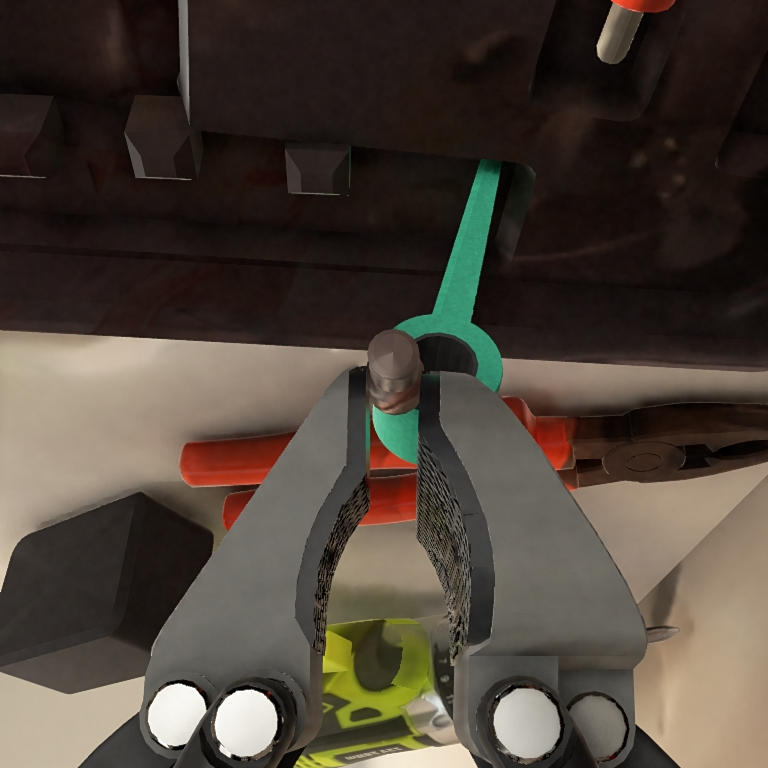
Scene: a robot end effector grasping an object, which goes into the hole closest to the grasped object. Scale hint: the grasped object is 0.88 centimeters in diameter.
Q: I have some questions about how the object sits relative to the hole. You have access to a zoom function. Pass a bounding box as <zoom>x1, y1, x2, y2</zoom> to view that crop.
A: <zoom>240, 200, 580, 540</zoom>
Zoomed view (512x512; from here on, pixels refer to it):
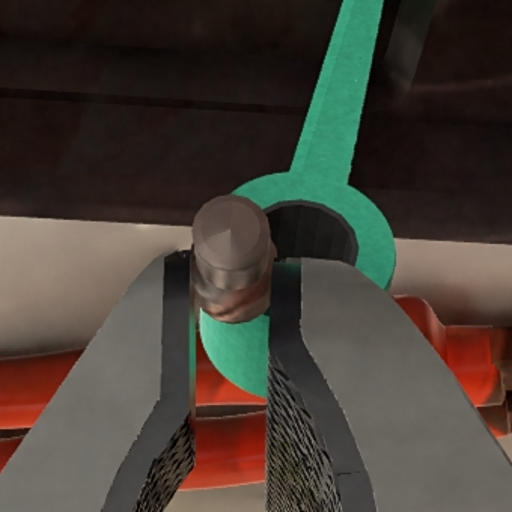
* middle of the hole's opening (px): (301, 244)
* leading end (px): (234, 284)
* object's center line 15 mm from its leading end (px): (231, 245)
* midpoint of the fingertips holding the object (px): (233, 229)
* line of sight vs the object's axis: 14 degrees
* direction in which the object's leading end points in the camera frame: [0.03, 0.25, 0.97]
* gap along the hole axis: 1.5 mm
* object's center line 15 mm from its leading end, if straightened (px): (243, 194)
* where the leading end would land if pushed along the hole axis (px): (233, 293)
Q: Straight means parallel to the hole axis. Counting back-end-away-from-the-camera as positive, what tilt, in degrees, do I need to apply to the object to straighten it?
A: 21 degrees
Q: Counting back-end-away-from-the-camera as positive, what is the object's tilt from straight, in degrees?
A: -21 degrees
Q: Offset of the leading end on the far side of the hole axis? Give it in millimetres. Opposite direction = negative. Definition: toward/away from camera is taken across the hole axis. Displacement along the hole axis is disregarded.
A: -7.6
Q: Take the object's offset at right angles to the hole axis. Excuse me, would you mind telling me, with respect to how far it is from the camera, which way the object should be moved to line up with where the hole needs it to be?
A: Farther from the camera
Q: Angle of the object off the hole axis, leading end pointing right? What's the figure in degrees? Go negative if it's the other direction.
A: 2
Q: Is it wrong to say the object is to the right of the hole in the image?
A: Yes
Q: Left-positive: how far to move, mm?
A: -6.5 mm
